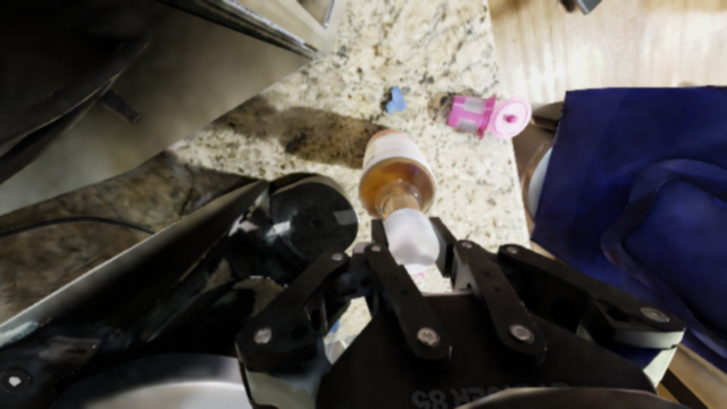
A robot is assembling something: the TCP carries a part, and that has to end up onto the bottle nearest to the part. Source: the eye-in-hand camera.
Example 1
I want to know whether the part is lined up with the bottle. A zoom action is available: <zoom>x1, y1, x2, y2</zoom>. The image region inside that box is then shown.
<zoom>350, 150, 470, 270</zoom>
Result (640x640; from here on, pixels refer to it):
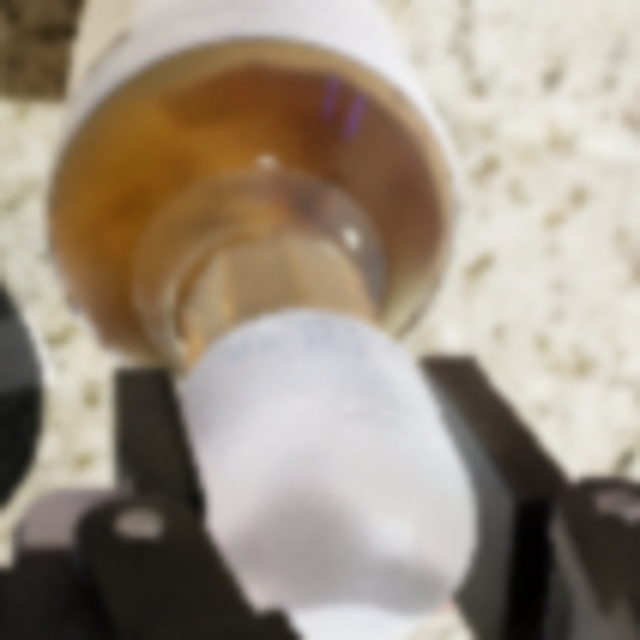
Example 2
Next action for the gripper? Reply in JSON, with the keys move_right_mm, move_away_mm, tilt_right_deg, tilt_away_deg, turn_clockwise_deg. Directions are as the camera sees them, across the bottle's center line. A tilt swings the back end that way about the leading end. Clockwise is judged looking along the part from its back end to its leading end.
{"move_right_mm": -0.2, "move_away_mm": -0.4, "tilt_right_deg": -2, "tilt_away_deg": 3, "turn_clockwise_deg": 0}
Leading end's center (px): (301, 430)
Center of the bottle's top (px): (293, 397)
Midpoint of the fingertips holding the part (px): (284, 433)
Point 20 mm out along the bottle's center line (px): (310, 486)
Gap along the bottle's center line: 7 mm
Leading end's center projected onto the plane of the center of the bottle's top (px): (295, 399)
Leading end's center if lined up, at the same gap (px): (299, 427)
